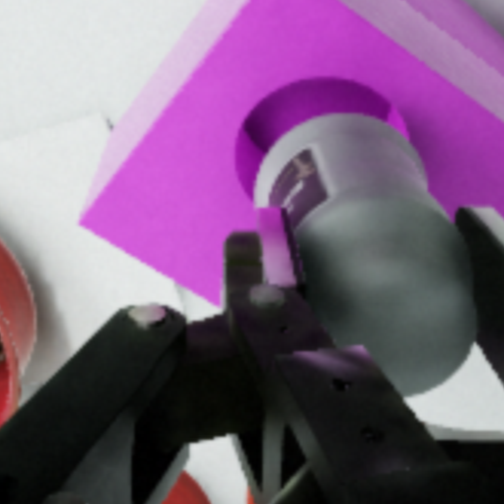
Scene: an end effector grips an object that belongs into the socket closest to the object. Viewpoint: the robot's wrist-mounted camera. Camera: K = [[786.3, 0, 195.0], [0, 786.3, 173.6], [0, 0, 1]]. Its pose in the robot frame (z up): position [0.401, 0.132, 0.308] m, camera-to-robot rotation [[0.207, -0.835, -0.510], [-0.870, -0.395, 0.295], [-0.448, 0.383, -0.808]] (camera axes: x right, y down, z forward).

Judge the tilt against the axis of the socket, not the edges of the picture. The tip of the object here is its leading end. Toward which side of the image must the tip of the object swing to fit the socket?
Right
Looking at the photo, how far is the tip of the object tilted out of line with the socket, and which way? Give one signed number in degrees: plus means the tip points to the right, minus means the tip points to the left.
-5°
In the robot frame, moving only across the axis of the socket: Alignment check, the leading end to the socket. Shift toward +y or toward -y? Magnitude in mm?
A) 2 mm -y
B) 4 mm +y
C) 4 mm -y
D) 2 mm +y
B
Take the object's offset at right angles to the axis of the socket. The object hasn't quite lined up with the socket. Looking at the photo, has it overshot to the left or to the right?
It has overshot to the right.
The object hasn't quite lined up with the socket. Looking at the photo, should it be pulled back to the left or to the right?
It should be pulled back to the left.
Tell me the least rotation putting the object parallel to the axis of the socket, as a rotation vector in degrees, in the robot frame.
[-1, -10, -4]
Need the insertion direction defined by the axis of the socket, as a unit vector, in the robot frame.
[0.00, 0.39, -0.92]
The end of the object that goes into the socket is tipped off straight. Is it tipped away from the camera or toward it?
away
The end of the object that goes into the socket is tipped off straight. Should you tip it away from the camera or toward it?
toward
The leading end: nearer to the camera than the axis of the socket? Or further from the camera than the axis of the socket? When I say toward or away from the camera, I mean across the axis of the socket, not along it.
further
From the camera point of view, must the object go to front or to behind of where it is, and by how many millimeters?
To front, 4 mm
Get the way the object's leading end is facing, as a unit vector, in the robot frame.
[-0.19, 0.40, -0.90]
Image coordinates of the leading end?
(339, 193)
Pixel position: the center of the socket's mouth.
(320, 157)
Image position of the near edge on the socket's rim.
(309, 78)
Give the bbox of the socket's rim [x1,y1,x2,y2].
[234, 77, 409, 228]
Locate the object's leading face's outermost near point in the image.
(326, 113)
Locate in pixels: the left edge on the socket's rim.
(235, 169)
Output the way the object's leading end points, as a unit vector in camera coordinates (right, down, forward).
[0.02, -0.34, 0.94]
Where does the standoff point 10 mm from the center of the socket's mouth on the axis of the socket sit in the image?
(323, 175)
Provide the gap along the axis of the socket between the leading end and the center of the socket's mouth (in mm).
13
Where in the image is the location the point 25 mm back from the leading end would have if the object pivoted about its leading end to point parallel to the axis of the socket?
(347, 249)
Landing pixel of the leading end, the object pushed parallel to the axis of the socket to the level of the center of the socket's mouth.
(335, 168)
